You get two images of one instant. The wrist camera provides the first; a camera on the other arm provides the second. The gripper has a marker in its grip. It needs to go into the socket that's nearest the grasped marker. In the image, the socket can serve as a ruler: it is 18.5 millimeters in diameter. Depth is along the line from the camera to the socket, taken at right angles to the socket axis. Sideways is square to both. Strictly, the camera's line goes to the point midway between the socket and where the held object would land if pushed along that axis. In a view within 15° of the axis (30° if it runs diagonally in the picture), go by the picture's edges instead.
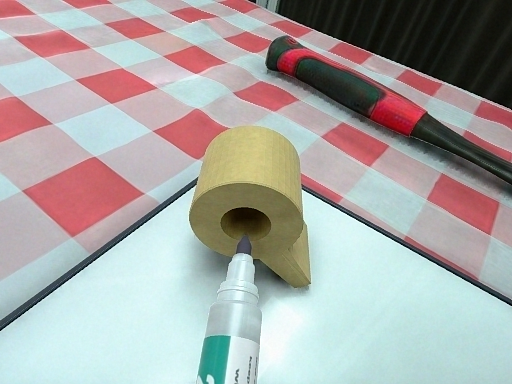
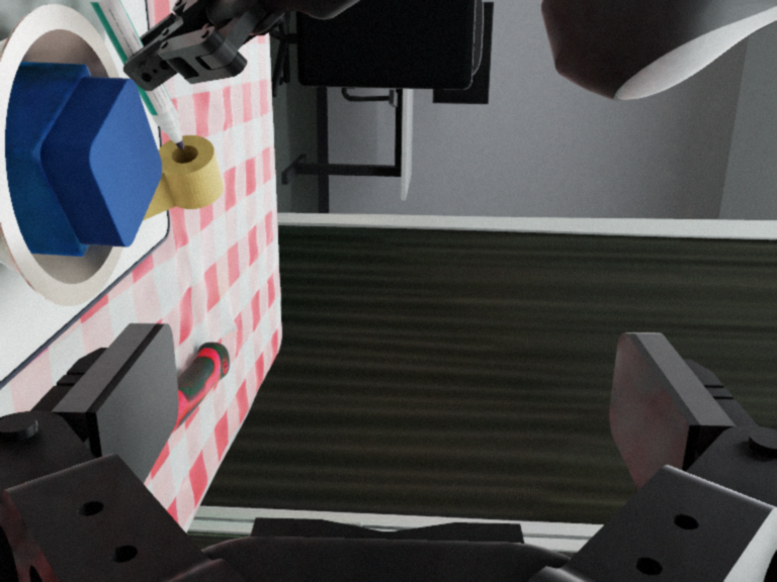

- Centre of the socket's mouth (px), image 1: x=245, y=225
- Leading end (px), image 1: x=245, y=235
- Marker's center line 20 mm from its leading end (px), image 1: x=238, y=290
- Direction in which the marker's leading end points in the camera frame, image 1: [0.09, -0.79, 0.61]
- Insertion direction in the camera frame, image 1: [0.05, -0.68, 0.73]
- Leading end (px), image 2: x=182, y=149
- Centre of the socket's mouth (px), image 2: x=184, y=154
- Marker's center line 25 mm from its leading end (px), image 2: x=167, y=120
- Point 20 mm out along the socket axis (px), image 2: x=177, y=132
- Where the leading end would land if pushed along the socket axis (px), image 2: x=184, y=154
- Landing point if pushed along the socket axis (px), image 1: x=246, y=225
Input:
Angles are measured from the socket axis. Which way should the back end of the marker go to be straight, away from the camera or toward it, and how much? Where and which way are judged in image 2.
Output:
Toward the camera, 5 degrees.
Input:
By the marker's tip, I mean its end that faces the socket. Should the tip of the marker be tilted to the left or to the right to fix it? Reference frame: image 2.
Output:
The tip should be tilted to the left.
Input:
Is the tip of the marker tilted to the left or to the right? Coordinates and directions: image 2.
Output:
The tip is tilted to the right.
